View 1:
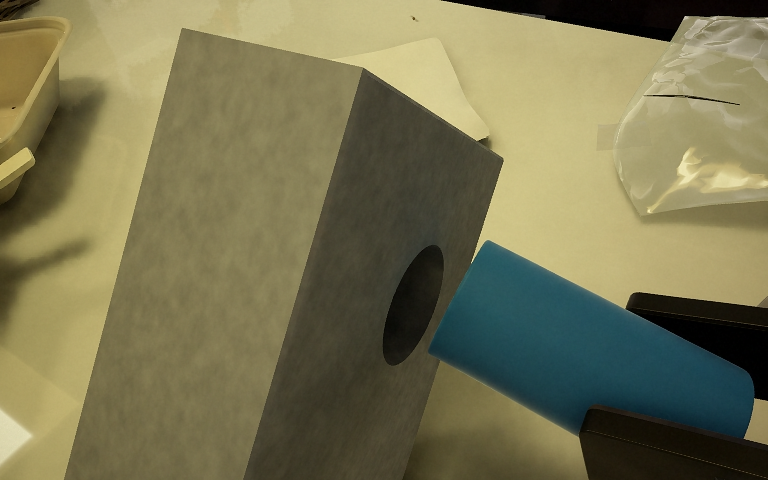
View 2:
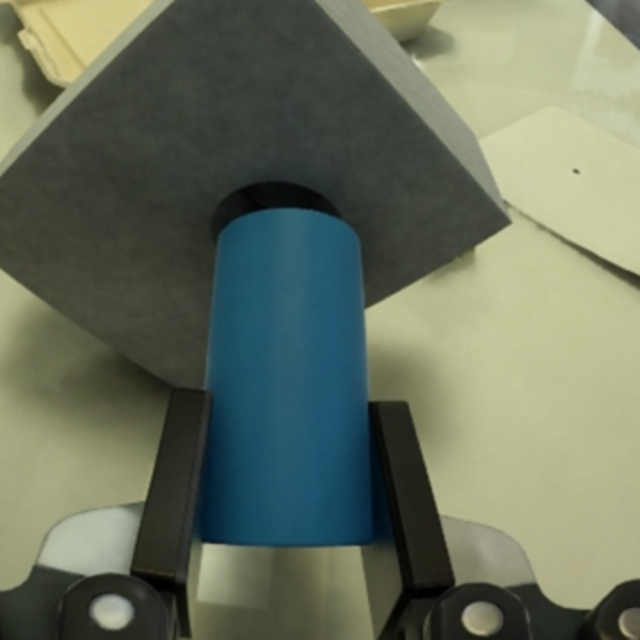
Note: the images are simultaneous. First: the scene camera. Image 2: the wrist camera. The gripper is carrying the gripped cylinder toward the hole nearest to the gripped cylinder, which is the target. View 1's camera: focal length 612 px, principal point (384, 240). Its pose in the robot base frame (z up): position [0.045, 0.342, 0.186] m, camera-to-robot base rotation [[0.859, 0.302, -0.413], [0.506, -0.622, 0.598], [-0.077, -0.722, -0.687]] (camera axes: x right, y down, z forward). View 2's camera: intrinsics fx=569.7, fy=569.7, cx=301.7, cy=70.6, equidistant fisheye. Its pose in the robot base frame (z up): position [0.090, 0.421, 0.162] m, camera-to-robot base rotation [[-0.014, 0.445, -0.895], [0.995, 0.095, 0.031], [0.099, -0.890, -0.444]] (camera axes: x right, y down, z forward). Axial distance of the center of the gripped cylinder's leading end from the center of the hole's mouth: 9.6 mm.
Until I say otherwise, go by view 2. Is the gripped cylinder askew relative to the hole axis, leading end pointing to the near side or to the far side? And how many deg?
16 degrees to the near side

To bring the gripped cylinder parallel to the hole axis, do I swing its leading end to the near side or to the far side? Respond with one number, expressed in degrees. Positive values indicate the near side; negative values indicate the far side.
-16

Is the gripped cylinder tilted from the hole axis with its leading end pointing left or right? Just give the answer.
left

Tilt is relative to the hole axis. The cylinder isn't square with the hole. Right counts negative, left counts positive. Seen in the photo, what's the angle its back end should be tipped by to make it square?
2°

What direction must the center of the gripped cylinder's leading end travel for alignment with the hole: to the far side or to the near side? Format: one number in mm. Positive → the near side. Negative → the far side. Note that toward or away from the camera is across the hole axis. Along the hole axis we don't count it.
-5.9

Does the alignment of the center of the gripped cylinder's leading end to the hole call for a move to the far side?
yes
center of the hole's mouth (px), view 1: (415, 305)
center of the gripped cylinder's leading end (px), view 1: (457, 295)
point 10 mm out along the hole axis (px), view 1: (453, 320)
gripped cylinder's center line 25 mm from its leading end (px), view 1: (559, 350)
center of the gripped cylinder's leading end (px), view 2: (288, 246)
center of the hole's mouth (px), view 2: (277, 234)
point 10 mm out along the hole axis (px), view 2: (274, 266)
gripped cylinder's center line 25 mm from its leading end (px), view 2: (287, 362)
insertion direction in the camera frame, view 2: [0.01, -0.45, 0.90]
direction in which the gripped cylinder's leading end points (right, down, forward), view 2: [0.00, -0.67, 0.74]
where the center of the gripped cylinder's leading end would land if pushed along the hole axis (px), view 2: (290, 215)
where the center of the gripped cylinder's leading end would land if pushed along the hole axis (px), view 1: (419, 281)

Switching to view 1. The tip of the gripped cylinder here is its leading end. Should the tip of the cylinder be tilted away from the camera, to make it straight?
Yes

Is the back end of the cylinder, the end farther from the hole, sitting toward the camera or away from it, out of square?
Away from it
